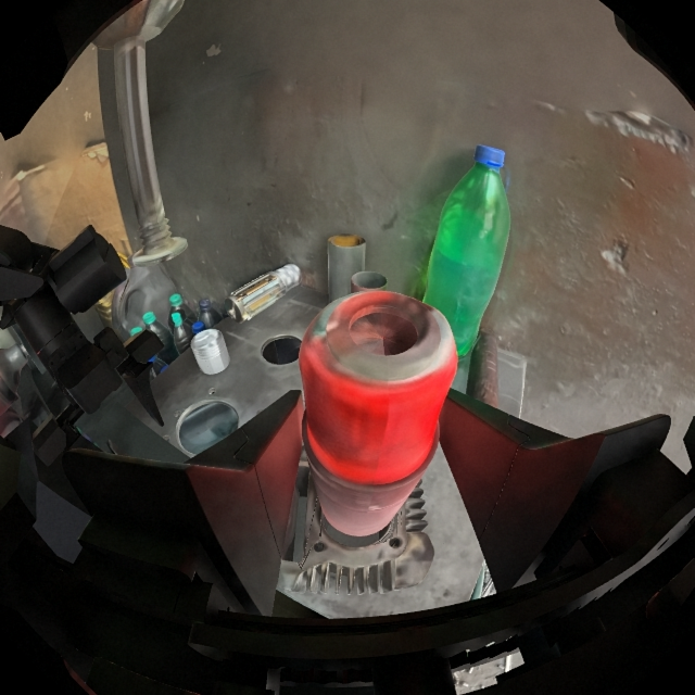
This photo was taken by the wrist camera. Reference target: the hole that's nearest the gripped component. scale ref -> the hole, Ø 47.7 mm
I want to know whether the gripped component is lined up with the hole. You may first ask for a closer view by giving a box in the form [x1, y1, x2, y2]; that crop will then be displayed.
[130, 200, 530, 600]
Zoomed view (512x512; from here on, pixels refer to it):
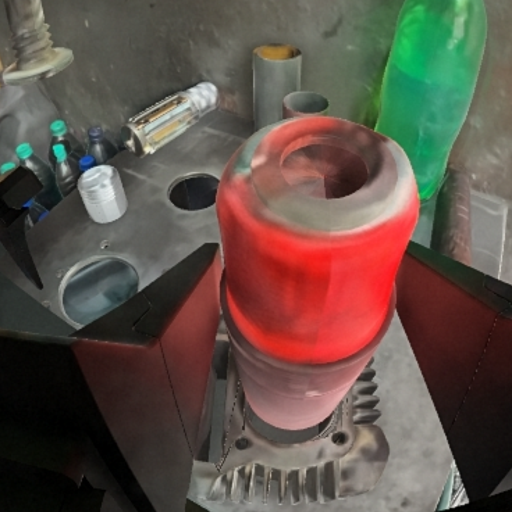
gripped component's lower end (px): (293, 383)
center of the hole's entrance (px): (289, 402)
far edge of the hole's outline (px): (296, 363)
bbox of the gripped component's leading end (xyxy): [244, 339, 341, 429]
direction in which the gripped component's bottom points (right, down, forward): [-0.01, 0.69, 0.72]
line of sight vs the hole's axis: 17 degrees
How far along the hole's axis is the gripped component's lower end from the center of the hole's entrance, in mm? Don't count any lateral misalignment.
Hard to tell at this size: probably 18 to 42 mm. A closer look would settle it.
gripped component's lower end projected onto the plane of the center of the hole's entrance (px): (290, 401)
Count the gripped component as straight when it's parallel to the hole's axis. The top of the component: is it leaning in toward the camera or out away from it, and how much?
In toward the camera, 4 degrees
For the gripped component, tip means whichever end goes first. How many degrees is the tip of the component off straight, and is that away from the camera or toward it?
4°, away from the camera
